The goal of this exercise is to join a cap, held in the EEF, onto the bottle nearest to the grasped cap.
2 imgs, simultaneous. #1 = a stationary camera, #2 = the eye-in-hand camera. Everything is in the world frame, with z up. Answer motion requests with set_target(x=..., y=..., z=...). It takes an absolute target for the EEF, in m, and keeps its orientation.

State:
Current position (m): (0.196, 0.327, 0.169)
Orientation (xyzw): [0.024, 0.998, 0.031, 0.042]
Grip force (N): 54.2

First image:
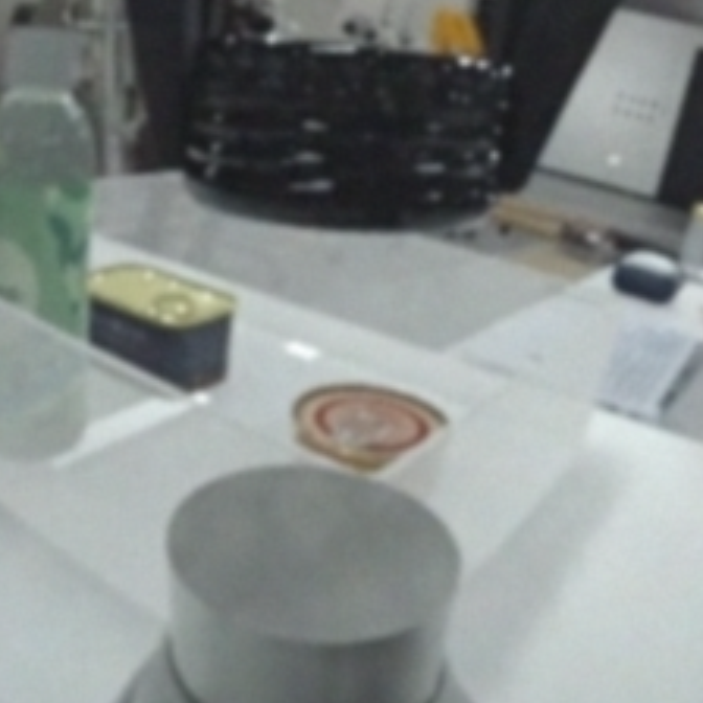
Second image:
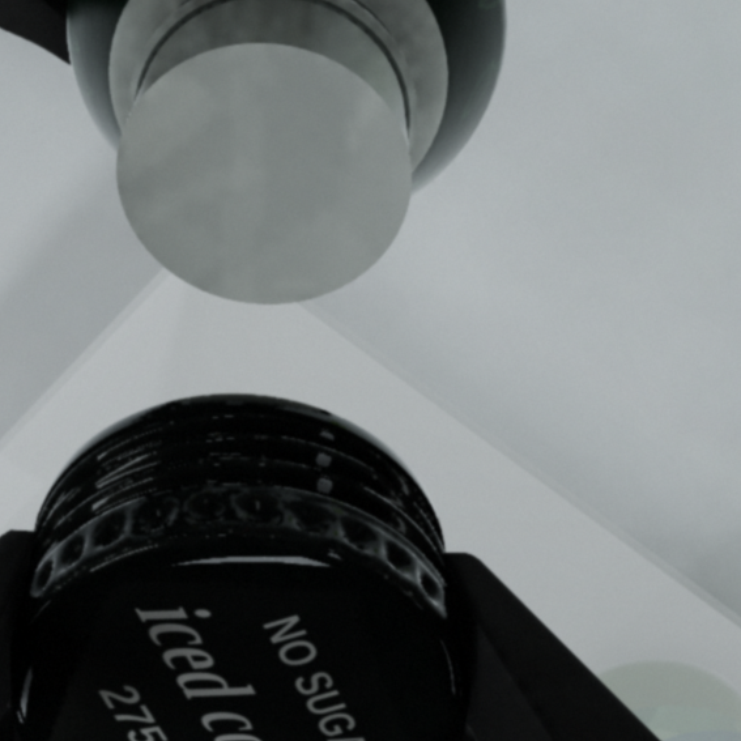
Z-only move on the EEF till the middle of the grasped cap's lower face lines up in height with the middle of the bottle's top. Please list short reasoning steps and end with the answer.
Now at (0.196, 0.327, 0.169)
Move by (0.000, 0.000, -0.034)
x: 0.196 + 0.000 = 0.196
y: 0.327 + 0.000 = 0.327
z: 0.169 - 0.034 = 0.135
Answer: set_target(x=0.196, y=0.327, z=0.135)
